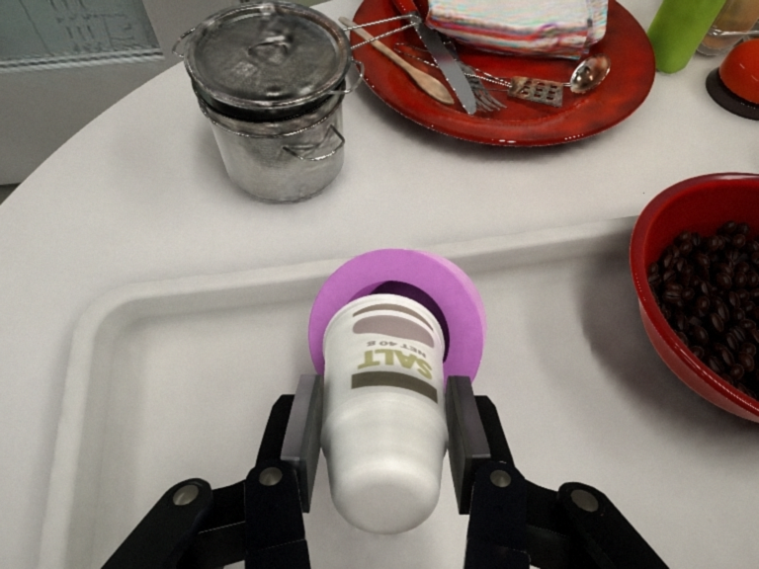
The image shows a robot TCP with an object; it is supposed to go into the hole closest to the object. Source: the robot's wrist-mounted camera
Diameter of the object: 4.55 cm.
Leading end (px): (383, 346)
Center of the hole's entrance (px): (391, 338)
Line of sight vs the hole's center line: 16 degrees
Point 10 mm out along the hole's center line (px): (385, 342)
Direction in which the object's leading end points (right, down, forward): [0.00, -0.46, 0.89]
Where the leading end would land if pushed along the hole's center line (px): (391, 340)
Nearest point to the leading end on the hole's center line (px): (383, 343)

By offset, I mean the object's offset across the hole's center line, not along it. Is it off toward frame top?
No

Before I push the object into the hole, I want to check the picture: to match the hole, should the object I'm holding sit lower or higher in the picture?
higher

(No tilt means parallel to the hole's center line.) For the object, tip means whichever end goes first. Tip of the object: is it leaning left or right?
Left.

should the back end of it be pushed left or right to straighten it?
left

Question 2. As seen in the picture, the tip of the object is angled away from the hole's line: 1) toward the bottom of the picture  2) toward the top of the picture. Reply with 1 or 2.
2
